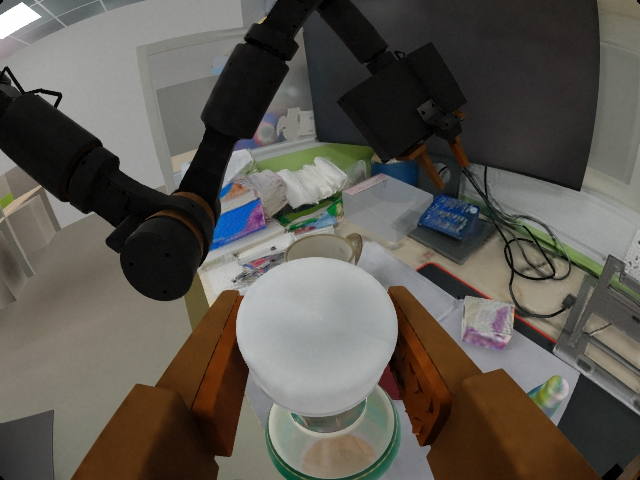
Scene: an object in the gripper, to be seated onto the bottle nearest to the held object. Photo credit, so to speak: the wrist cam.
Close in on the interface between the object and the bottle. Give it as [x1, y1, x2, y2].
[140, 190, 430, 480]
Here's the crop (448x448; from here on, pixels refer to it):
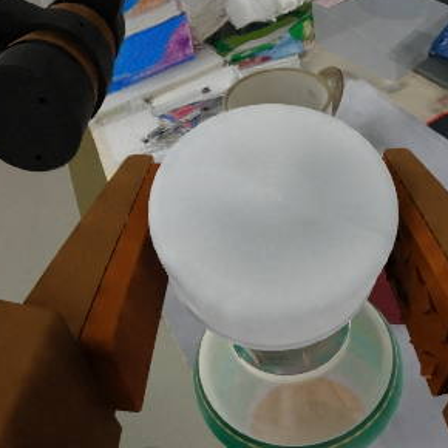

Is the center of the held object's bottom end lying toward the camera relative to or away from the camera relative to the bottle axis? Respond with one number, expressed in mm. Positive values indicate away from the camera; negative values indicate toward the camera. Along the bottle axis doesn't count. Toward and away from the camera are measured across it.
-4.4

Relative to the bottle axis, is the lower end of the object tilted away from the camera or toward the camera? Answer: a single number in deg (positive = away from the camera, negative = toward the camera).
11.7

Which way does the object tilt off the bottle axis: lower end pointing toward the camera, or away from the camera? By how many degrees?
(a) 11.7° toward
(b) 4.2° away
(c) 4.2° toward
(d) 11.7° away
d

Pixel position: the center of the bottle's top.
(283, 301)

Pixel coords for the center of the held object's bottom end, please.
(272, 248)

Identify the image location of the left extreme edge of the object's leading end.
(167, 258)

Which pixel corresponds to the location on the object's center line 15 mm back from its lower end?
(273, 197)

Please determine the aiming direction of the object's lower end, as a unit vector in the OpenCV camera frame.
[-0.02, 0.72, 0.69]

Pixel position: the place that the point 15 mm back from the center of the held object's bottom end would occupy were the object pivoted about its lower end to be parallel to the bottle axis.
(260, 178)

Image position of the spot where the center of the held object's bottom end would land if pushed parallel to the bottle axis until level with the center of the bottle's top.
(285, 321)

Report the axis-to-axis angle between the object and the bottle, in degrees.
12.4°
